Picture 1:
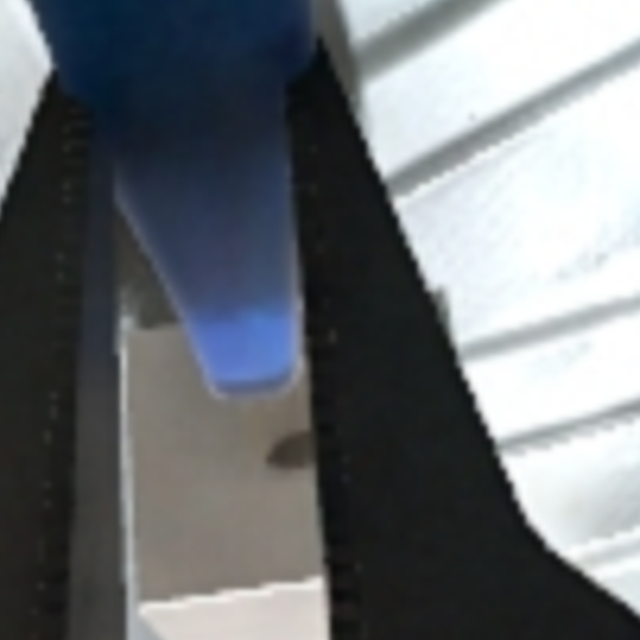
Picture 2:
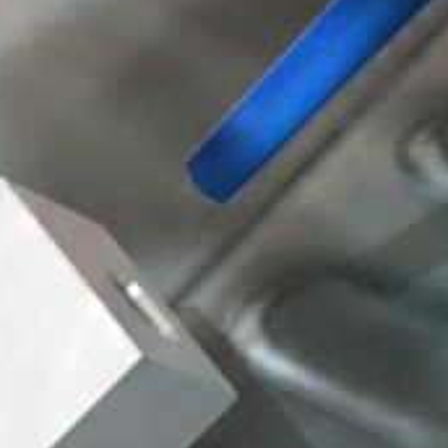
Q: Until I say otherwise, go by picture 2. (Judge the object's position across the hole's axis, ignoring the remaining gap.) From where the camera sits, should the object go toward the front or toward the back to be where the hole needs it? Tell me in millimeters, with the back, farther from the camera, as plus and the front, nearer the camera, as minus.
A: -2.0 mm
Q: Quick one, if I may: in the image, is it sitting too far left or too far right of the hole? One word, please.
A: left
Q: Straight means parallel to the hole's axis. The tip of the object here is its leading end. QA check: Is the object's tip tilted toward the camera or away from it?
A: The tip is tilted 6° away from the camera.
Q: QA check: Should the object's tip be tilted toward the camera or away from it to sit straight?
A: The tip should be tilted 6° toward the camera.
